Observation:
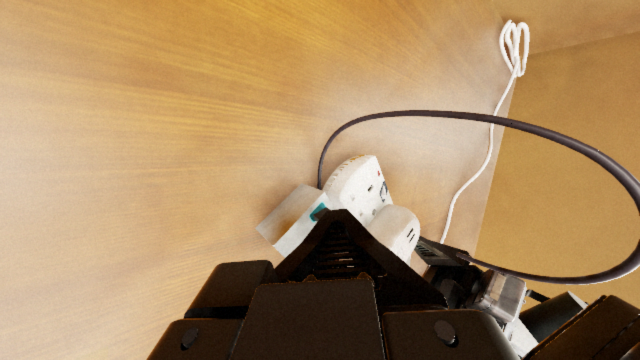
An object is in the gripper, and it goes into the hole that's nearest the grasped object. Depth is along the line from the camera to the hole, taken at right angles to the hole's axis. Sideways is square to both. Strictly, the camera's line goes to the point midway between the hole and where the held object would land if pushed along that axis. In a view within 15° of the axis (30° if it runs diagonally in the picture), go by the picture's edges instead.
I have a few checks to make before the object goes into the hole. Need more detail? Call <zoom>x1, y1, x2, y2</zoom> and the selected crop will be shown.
<zoom>270, 170, 370, 270</zoom>
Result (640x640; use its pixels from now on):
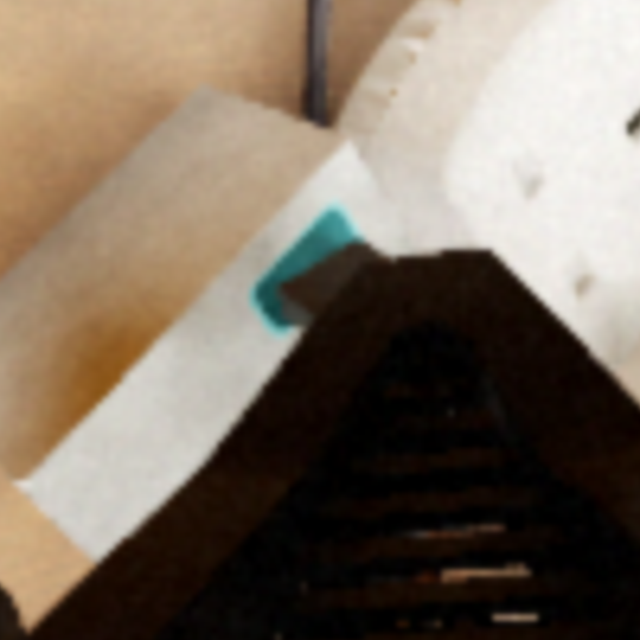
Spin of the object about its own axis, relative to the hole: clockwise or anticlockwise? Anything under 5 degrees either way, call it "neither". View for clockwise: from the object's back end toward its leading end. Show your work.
Across its leading end, its midline runs from (279, 303) to (362, 251)
Matched to the hole, that would run from (284, 313) to (358, 241)
So it's rolled about 16° clockwise
Answer: Clockwise
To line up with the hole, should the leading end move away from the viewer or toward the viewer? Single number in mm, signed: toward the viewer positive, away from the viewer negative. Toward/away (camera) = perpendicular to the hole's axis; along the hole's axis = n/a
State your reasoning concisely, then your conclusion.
Leading end at (322, 277), hole at (308, 268)
Gap along the axis ≈ 4.9 mm
Pushed straight in, it lands at (295, 263)
Its miss has a component of 13.5 px toward the viewer
Scale that way ≈ 6.19 px/mm
Offset = 13.5 / 6.19 = 2.2 mm
Answer: -2.2
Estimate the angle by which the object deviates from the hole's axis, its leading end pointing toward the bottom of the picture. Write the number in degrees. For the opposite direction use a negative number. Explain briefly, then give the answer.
Leading end at (322, 277)
10 mm back along its center line: (375, 313)
If it were straight, that would be at (379, 306)
The difference has a component of 9.0 px toward the bottom of the picture
At about 9.33 px/mm, that's 9.0 / 9.33 = 1.0 mm
Its back end leans asin(1.0 / 10) = 6° that way, so its leading end points toward the top of the picture
Answer: -6
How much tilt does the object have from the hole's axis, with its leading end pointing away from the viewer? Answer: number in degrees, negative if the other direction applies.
0
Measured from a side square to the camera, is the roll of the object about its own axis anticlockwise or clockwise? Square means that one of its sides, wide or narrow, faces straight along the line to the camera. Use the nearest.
Clockwise
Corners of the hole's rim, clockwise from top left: (334, 201), (362, 246), (281, 336), (249, 292)
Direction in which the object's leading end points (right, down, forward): [-0.58, -0.27, 0.77]
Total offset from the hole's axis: 2.2 mm
